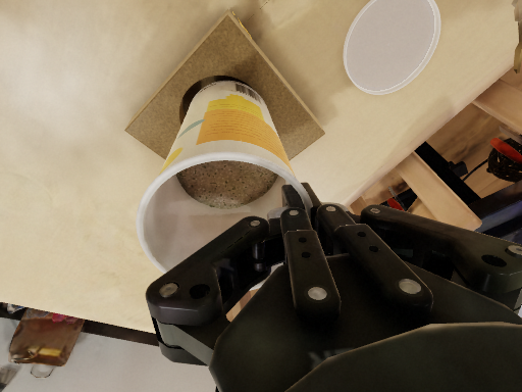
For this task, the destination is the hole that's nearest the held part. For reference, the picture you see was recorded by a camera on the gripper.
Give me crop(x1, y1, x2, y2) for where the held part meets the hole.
crop(50, 90, 340, 380)
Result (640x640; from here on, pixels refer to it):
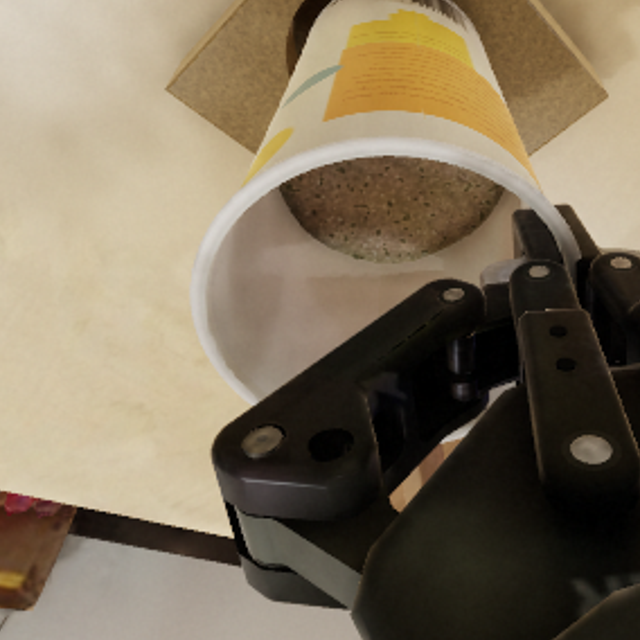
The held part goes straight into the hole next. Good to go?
No. Tilt the held part's back end 8° further from the camera, pivoting on its leading end. Shift the held part 5.9 mm to the left. Then push it straight in.
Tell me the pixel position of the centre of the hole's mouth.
(384, 67)
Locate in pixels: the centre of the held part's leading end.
(397, 75)
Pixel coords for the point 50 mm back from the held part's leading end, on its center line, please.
(397, 116)
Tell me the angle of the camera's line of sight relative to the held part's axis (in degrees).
18°
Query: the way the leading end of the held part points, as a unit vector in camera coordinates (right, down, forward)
[-0.09, -0.53, 0.84]
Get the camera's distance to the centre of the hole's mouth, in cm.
30.2 cm
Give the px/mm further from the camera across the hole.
2.0
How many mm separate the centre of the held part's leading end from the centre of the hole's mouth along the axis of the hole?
5.7 mm
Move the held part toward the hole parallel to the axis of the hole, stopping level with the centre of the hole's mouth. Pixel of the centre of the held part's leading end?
(397, 70)
